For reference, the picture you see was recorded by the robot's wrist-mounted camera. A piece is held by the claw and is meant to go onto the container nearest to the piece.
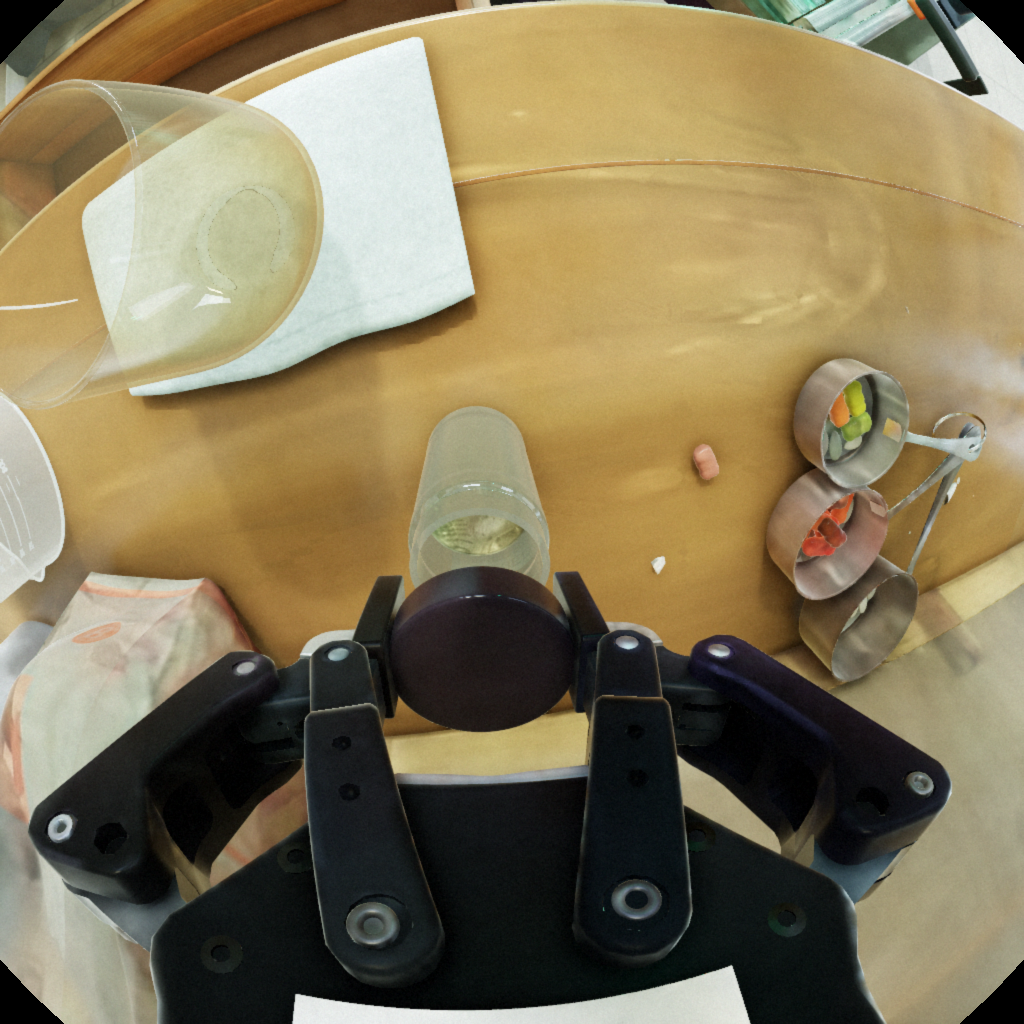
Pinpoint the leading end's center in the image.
[481, 641]

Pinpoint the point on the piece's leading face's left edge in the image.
[393, 642]

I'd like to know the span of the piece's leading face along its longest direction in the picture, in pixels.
176 px

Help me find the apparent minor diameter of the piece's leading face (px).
135 px

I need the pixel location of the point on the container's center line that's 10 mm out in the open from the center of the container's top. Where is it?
[480, 593]

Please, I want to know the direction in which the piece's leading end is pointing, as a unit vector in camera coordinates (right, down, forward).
[-0.08, -0.41, 0.91]

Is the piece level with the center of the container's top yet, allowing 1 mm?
no

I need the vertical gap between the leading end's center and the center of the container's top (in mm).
19 mm

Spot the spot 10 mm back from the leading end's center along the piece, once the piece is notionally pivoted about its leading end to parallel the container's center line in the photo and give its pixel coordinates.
[482, 670]

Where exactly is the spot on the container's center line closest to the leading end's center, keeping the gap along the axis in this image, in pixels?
[481, 617]

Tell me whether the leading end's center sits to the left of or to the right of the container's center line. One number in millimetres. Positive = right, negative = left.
0

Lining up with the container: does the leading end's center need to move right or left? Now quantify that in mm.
0 mm

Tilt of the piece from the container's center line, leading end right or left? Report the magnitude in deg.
0 deg

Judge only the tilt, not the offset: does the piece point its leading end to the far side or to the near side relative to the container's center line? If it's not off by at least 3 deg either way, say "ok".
far side

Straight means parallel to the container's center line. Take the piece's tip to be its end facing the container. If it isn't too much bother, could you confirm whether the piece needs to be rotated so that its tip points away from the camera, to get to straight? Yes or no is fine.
No

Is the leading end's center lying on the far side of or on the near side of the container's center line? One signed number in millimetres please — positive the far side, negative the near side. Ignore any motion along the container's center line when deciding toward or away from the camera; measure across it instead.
8

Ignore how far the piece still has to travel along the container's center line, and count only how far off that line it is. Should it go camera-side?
Yes.
